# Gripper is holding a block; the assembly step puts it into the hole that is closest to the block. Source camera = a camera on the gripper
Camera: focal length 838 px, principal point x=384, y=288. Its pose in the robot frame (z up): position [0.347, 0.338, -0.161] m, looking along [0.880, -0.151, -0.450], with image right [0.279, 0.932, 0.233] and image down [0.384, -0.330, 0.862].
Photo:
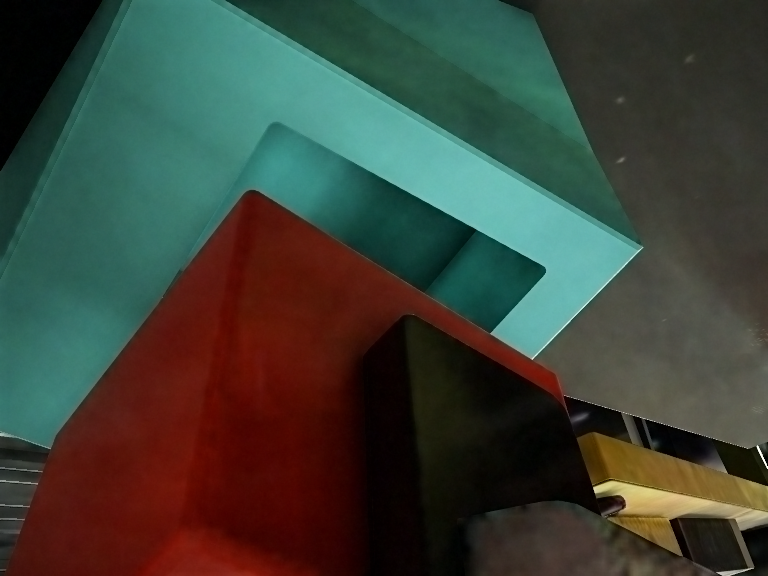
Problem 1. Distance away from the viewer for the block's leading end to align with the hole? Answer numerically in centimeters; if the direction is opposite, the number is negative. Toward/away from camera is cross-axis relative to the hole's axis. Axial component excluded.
0.47

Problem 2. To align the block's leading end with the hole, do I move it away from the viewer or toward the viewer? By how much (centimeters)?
away, 0.47 cm

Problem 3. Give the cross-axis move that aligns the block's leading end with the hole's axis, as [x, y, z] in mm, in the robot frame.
[5.2, 1.7, 2.7]

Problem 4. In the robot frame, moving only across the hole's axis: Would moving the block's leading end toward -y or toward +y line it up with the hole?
+y

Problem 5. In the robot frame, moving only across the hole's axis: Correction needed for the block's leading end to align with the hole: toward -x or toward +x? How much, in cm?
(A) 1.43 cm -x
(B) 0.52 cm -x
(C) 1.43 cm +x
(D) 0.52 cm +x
D

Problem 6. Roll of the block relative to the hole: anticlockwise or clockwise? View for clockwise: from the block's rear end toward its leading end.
clockwise

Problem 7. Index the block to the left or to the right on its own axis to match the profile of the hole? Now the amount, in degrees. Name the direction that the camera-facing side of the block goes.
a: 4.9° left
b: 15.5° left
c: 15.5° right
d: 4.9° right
a

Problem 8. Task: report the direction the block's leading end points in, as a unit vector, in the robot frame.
[0.46, 0.04, -0.89]

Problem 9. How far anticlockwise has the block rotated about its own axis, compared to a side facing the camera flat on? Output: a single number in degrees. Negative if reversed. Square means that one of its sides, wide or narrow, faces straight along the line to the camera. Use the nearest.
-32.6

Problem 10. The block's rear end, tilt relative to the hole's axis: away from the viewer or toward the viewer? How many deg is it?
toward, 0.4°

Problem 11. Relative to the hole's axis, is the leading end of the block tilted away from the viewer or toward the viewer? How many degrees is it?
away, 0.4°

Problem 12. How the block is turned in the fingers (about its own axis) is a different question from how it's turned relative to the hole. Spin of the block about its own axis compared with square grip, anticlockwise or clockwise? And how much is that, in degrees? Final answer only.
clockwise, 0.2°

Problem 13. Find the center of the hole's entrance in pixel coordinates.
x=333, y=313

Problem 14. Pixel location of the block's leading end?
x=303, y=403

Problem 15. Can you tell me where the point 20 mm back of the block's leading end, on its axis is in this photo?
x=296, y=534

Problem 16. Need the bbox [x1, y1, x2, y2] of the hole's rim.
[126, 118, 549, 455]

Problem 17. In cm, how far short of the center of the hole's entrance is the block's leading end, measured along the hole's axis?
2.42 cm

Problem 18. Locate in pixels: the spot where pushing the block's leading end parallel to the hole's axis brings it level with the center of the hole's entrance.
x=307, y=289
